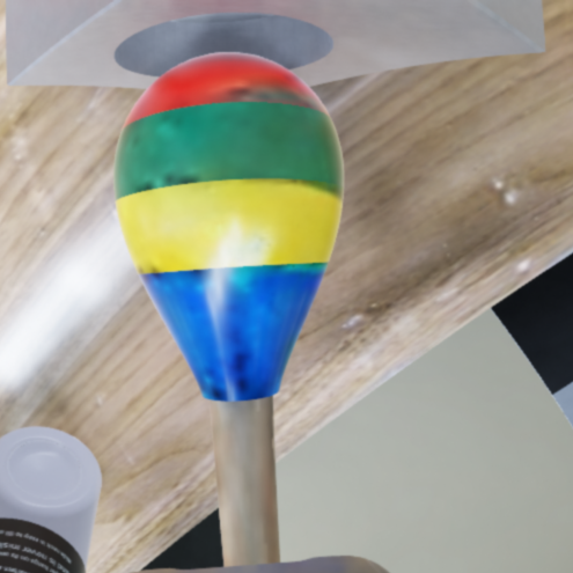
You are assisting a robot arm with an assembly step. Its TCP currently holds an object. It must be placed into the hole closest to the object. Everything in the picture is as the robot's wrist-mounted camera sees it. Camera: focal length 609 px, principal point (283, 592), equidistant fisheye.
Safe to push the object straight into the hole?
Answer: Yes. It's lined up and straight, so push it straight in.
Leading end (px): (223, 56)
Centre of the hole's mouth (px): (223, 50)
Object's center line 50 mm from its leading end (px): (232, 245)
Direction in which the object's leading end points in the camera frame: [-0.04, -0.85, -0.53]
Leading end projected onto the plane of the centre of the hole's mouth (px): (223, 50)
